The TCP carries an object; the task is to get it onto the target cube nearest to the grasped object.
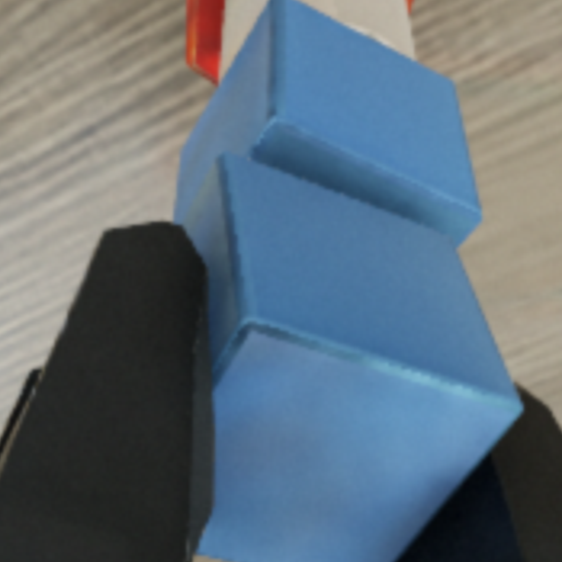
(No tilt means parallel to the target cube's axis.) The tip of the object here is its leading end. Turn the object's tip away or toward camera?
toward
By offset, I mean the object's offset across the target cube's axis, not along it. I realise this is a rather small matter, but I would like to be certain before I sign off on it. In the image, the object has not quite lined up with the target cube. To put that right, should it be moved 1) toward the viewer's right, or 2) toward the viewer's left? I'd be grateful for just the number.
1
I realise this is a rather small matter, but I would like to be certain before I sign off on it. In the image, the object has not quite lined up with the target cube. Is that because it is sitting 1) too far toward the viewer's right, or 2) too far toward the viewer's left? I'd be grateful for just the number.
2
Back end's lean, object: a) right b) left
a
